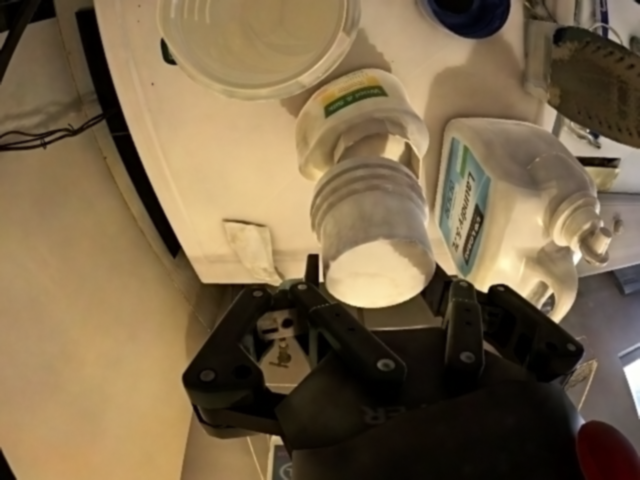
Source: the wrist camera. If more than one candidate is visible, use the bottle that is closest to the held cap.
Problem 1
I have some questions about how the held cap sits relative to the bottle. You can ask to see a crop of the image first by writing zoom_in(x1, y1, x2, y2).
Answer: zoom_in(240, 100, 470, 330)
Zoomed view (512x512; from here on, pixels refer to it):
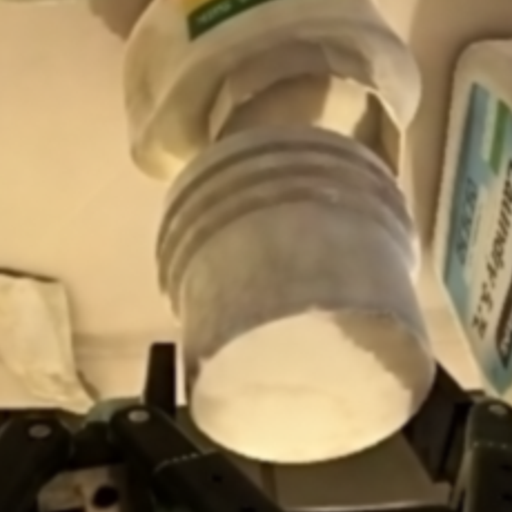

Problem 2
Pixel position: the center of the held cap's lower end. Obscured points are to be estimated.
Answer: (283, 231)

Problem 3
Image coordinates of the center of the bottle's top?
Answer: (310, 162)

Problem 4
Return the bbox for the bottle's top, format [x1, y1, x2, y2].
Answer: [211, 71, 404, 240]

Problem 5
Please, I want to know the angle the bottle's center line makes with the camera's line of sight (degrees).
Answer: 32

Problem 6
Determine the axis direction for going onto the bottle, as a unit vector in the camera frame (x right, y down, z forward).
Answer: [0.02, -0.69, 0.72]

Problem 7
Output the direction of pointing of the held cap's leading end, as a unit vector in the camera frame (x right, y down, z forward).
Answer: [0.01, -0.70, 0.72]

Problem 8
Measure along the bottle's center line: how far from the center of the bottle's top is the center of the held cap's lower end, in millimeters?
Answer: 26 mm

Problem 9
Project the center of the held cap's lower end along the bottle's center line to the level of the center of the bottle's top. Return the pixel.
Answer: (274, 184)

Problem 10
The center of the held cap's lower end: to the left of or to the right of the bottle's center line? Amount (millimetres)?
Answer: 13 mm left

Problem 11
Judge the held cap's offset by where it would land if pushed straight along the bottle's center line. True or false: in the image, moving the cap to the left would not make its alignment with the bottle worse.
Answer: False

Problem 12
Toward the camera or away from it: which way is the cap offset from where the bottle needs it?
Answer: Away
